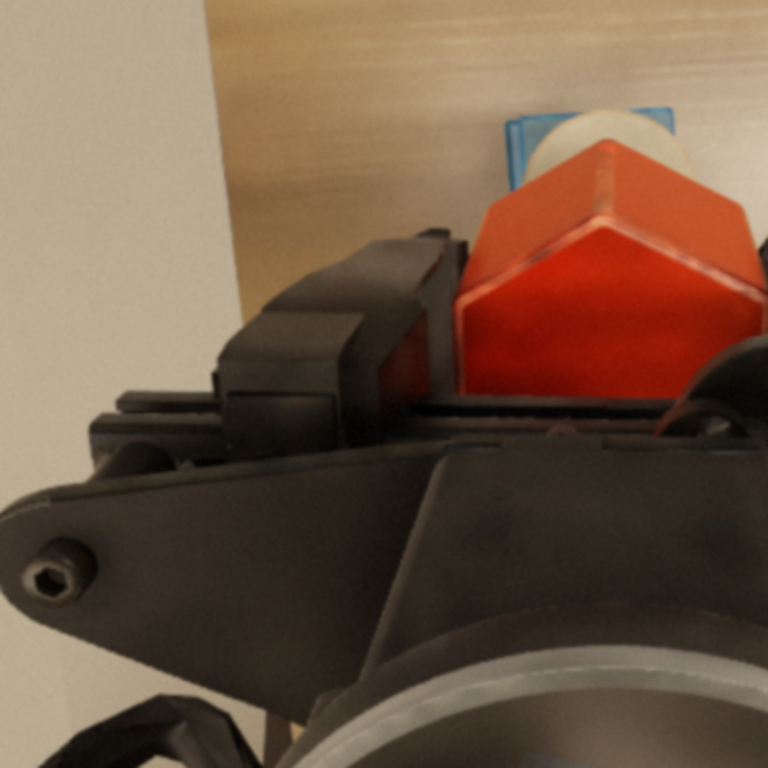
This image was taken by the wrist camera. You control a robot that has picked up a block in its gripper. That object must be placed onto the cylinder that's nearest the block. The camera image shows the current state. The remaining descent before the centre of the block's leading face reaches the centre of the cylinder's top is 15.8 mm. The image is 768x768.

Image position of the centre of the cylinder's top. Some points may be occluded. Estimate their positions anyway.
(609, 200)
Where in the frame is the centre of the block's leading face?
(613, 275)
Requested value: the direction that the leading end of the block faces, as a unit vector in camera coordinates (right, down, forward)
[0.03, -0.37, 0.93]
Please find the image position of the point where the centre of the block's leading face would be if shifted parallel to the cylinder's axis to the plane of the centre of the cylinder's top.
(609, 264)
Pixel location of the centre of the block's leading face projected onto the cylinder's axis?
(614, 205)
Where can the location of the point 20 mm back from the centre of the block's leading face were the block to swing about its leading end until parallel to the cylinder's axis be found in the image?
(620, 292)
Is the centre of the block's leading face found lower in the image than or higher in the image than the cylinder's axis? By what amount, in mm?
10.4 mm lower
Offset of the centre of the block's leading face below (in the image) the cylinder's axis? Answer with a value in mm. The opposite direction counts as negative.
10.4
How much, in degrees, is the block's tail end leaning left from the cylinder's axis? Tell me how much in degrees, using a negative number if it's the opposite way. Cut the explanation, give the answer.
4
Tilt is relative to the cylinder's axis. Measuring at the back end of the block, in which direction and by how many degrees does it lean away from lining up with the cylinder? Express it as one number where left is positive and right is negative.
+4°
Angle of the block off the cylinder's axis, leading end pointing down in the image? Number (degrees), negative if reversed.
-13
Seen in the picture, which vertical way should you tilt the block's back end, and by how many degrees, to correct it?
Up, 13°
